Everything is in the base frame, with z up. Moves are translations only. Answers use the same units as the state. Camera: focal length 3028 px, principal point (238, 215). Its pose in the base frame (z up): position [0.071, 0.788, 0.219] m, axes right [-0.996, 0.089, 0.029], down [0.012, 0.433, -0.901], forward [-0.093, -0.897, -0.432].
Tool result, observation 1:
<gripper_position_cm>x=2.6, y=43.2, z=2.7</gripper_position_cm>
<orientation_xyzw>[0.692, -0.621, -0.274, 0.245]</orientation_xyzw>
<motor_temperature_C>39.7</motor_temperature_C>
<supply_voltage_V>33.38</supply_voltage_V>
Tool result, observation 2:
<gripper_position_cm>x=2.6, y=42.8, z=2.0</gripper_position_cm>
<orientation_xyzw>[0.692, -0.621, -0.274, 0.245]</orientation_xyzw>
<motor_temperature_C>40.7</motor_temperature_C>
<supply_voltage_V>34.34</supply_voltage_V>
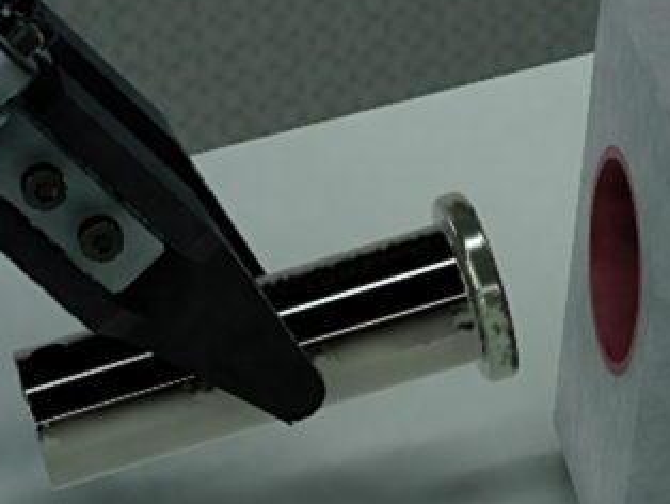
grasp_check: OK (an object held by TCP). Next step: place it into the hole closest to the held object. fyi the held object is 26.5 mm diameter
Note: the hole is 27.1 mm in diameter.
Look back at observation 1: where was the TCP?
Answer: x=2.6, y=43.2, z=2.7
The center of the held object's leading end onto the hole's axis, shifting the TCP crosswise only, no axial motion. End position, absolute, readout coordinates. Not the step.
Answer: x=2.6, y=44.1, z=3.0
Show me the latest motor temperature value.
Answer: 40.7 C
